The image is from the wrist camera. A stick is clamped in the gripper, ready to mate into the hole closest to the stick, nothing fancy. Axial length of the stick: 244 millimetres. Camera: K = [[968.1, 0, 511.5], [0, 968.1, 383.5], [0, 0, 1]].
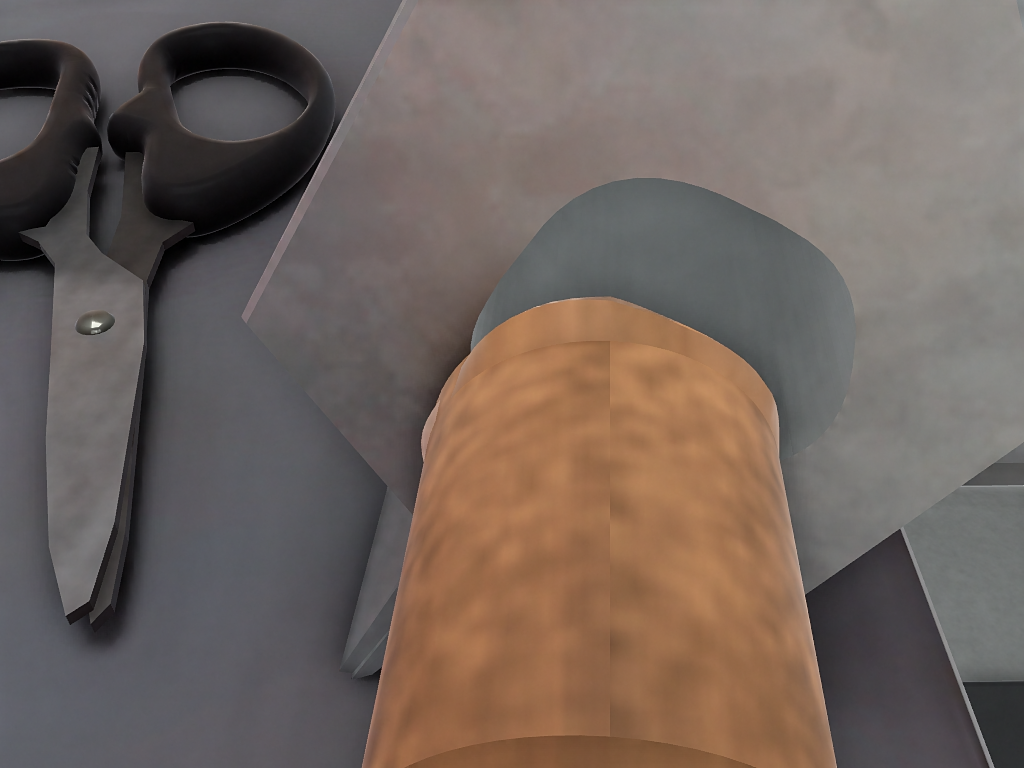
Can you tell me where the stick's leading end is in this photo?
(599, 430)
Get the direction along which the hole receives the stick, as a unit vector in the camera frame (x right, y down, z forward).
[0.10, -0.65, 0.75]
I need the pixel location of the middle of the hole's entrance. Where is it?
(662, 354)
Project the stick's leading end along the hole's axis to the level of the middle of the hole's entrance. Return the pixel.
(600, 400)
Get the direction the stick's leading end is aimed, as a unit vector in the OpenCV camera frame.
[0.08, -0.65, 0.76]
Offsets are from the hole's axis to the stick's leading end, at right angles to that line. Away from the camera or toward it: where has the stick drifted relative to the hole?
Away from it
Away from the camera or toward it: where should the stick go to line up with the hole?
Toward it
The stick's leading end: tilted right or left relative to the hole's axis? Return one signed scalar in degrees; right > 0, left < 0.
-1
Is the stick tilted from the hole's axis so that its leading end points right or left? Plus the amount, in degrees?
left, 1°
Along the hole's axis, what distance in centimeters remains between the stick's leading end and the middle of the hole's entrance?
0.24 cm
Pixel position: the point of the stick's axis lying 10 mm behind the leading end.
(597, 579)
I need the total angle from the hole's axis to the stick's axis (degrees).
1°
